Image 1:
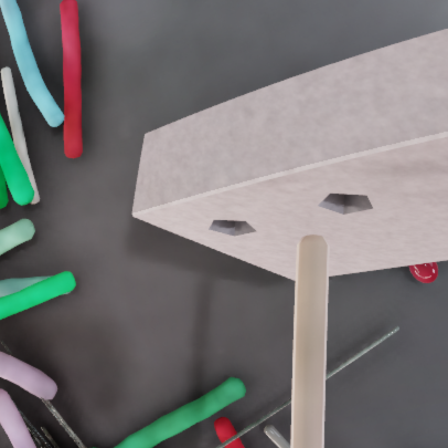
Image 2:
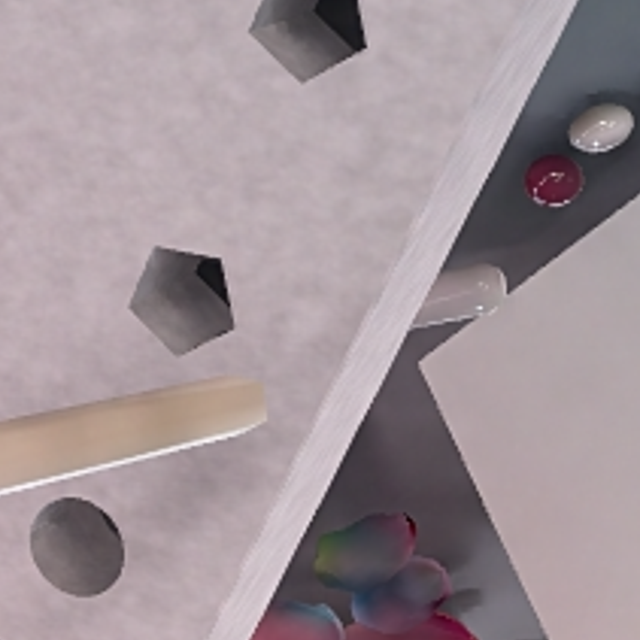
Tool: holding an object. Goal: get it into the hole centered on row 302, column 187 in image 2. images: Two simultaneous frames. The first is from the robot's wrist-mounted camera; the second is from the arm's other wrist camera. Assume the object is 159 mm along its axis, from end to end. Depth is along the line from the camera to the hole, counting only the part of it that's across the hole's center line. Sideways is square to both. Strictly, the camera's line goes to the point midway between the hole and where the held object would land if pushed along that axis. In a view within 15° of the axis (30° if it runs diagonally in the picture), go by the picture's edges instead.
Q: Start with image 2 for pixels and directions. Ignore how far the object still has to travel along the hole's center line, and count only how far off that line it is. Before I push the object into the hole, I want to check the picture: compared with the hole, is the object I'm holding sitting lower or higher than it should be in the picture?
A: lower
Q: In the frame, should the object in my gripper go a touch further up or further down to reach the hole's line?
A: up
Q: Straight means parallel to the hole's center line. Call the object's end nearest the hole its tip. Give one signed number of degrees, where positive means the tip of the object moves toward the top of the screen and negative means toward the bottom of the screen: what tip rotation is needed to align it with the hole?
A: 9
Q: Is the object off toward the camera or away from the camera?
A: toward the camera
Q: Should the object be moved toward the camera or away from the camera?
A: away from the camera
